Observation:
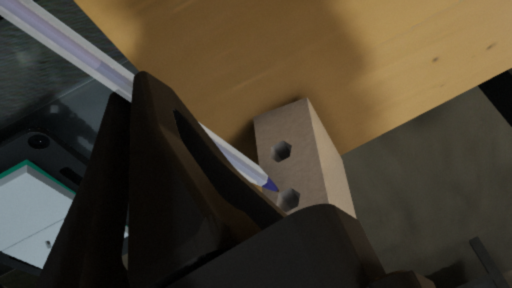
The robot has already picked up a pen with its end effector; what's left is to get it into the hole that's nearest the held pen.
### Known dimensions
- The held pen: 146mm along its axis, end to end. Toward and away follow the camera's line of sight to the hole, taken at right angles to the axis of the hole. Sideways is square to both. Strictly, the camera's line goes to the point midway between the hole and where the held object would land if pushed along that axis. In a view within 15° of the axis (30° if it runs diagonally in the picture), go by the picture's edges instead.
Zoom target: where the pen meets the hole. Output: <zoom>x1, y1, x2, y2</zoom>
<zoom>230, 140, 330, 240</zoom>
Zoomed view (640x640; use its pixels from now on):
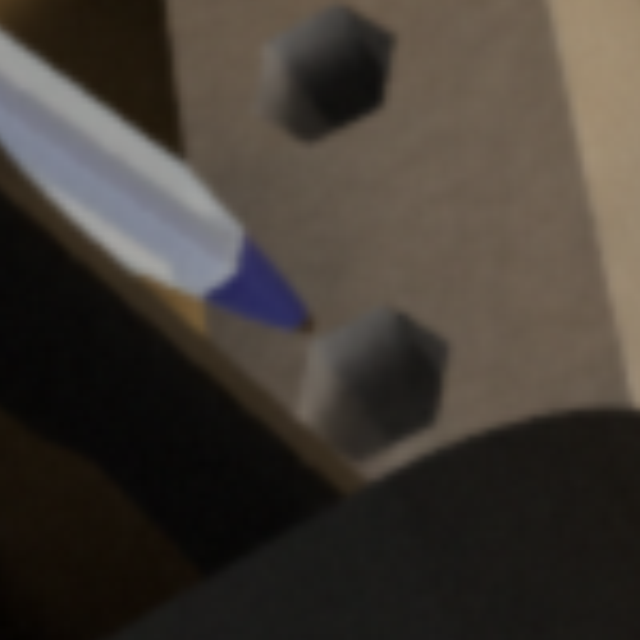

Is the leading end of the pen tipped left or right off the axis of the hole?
Right

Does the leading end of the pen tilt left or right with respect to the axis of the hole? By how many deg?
10° right

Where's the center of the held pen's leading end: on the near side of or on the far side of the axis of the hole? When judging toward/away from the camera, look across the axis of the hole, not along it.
Far side
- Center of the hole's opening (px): (372, 383)
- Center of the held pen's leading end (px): (309, 327)
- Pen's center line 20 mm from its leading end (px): (145, 212)
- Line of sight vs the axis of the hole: 35°
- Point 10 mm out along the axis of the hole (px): (315, 312)
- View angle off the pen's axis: 37°
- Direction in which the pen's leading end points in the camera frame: [0.53, 0.41, 0.74]
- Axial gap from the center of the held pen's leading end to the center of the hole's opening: 4.3 mm
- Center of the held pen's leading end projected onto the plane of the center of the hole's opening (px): (334, 357)
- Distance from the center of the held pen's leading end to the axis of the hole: 3.6 mm
